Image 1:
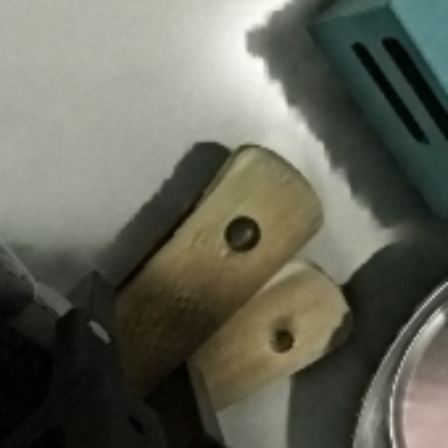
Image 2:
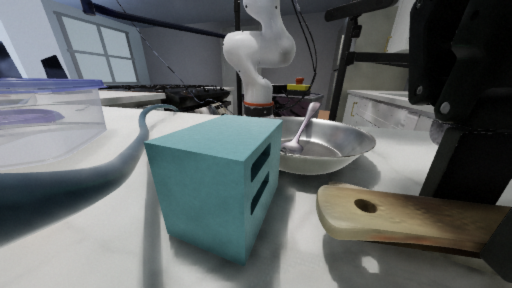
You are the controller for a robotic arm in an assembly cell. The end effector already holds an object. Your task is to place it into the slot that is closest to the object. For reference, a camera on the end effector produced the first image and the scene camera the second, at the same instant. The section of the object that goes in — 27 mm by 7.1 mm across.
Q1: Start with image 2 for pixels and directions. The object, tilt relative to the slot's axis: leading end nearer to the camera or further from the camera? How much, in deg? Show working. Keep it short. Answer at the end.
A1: If it were straight, the object would be seen about 95° from end-on
It's seen about 100° from end-on
Its back end leans 100 - 95 = 5° further from the camera, so its leading end points nearer to the camera
Answer: nearer, 5°

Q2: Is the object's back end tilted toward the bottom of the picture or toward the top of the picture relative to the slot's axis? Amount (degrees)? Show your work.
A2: Leading end at [316, 206]
50 mm back along its center line: [453, 225]
If it were straight, that would be at [467, 244]
The difference has a component of 16.4 px toward the top of the picture
At about 2.97 px/mm, that's 16.4 / 2.97 = 5.5 mm
Its back end leans asin(5.5 / 50) = 6° that way, so its leading end points toward the bottom of the picture
Answer: up, 6°

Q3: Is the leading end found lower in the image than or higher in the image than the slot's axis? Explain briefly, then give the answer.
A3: Leading end at [316, 206], slot at [261, 190]
Gap along the axis ≈ 26.0 mm
Pushed straight in, it lands at [261, 192]
Its miss has a component of 2.3 px toward the bottom of the picture
Scale that way ≈ 2.09 px/mm
Offset = 2.3 / 2.09 = 1.1 mm
Answer: lower

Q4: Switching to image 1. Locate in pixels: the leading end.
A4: [296, 169]

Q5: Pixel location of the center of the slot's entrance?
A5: [390, 94]

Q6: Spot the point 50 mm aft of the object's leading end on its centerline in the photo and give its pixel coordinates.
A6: [146, 323]

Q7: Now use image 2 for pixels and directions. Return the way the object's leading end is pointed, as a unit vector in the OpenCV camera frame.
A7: [-0.98, -0.06, 0.21]

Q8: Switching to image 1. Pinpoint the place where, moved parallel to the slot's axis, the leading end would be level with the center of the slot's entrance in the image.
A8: [389, 98]
